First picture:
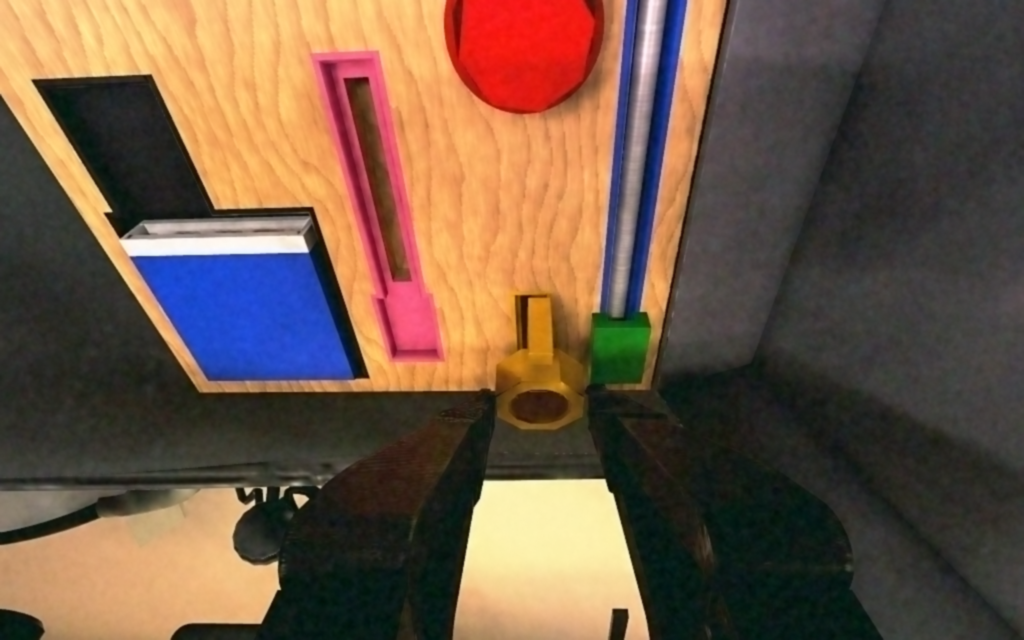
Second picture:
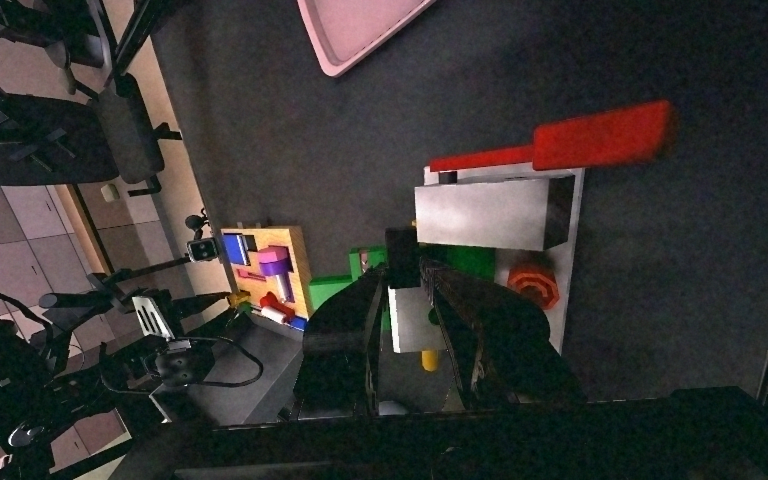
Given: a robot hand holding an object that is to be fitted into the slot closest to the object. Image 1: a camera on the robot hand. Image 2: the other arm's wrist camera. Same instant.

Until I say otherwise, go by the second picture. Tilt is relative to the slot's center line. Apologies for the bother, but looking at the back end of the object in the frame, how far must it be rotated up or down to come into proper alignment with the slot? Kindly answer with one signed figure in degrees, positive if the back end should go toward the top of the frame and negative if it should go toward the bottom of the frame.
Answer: -2.3°

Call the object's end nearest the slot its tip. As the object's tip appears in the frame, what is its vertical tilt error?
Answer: Tip tilted down

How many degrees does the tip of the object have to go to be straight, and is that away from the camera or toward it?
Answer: 7.7°, away from the camera

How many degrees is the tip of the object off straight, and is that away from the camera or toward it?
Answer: 7.7°, toward the camera

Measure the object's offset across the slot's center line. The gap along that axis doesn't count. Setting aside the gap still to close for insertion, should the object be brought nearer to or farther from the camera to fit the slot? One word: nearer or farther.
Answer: farther

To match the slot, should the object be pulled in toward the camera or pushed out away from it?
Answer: Pushed out

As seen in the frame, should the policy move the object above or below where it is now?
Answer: Above

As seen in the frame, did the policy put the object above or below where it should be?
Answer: Below
